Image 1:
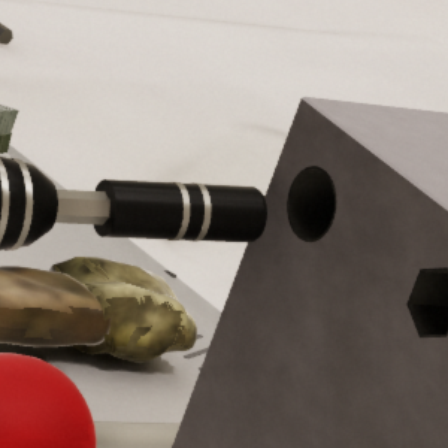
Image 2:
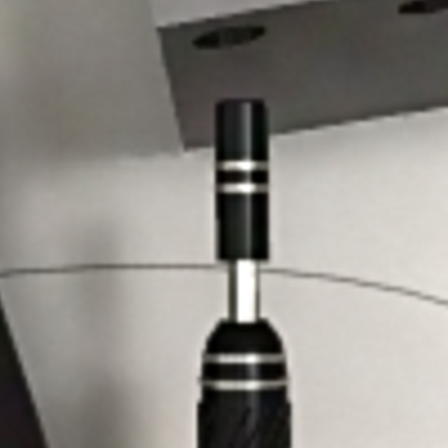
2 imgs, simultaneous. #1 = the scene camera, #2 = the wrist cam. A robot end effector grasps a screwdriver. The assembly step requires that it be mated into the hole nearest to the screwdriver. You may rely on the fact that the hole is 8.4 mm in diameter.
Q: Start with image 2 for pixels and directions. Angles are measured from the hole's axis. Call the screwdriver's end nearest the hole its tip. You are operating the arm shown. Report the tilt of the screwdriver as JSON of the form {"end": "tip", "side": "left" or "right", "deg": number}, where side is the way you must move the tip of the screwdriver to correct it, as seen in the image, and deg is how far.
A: {"end": "tip", "side": "left", "deg": 10}
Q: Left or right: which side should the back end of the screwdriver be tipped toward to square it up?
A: Right
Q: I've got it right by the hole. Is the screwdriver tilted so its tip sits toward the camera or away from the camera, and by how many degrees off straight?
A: Tip toward the camera, 6°
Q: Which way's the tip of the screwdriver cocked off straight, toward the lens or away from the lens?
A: Toward
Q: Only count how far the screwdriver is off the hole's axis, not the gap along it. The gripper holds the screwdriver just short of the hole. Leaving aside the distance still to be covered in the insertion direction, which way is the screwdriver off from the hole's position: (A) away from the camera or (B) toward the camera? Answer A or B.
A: A
